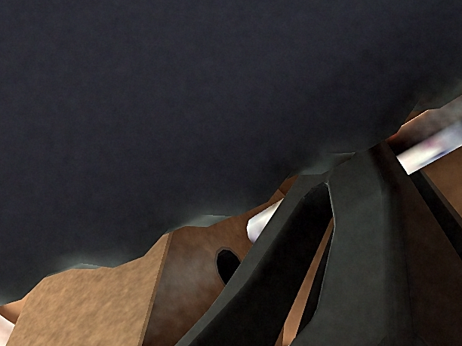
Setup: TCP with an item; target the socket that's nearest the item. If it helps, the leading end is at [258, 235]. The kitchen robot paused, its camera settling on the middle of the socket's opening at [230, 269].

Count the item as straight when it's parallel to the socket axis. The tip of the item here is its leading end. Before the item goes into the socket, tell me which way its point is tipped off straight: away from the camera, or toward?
Away

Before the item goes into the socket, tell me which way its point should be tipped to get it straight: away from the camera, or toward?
Toward

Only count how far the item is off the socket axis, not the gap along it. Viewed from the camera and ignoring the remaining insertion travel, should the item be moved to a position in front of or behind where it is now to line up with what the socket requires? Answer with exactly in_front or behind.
in_front

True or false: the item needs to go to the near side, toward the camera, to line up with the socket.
True
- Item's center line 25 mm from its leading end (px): [346, 184]
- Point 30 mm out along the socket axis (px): [360, 208]
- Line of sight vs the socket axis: 55.5°
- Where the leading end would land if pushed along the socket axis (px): [237, 245]
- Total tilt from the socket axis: 14.4°
